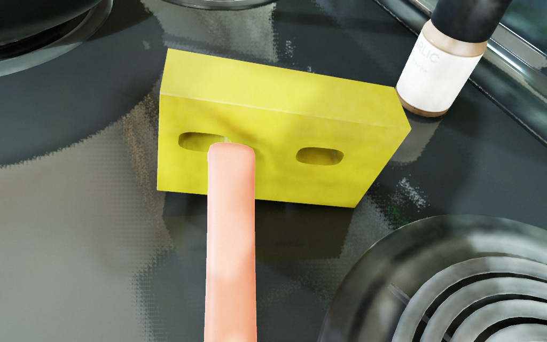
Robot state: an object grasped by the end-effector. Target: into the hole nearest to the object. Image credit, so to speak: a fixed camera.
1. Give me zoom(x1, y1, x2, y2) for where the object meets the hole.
zoom(90, 50, 320, 280)
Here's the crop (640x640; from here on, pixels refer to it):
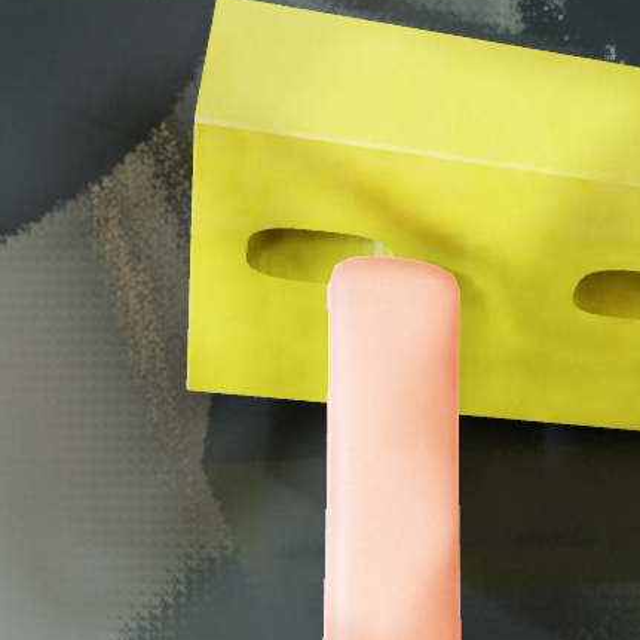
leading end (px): (394, 266)
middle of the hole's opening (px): (319, 257)
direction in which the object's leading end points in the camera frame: [-0.07, -0.73, 0.68]
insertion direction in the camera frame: [-0.07, -0.77, 0.63]
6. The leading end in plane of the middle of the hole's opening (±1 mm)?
no
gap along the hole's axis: 5.6 mm
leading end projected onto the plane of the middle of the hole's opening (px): (395, 241)
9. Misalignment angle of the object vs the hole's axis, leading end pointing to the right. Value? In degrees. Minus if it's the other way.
0
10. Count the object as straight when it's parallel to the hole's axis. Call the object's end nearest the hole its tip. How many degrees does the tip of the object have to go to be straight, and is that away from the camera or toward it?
3°, toward the camera
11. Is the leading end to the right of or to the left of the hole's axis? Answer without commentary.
right
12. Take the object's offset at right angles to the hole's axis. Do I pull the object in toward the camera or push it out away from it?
Push it out away from the camera, 4.6 mm.
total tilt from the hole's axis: 3°
